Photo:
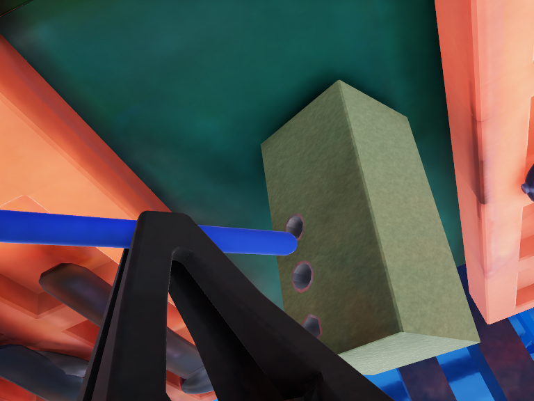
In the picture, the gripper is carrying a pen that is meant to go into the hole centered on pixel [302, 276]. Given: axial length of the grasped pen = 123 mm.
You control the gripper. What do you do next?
Tilt the pen's rear end 8 degrees toward the top of the picture and 3 degrees toward the viewer, pivoting on its leading end. Move the pen 10 mm toward the bottom of the picture and 6 mm away from the viewer. Then slide it straight in.
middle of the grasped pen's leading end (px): (292, 243)
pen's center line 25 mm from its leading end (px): (227, 239)
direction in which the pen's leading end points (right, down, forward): [0.82, 0.10, 0.56]
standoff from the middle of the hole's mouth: 13 mm
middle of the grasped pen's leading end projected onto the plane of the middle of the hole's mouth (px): (318, 250)
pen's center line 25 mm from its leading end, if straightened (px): (231, 228)
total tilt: 9 degrees
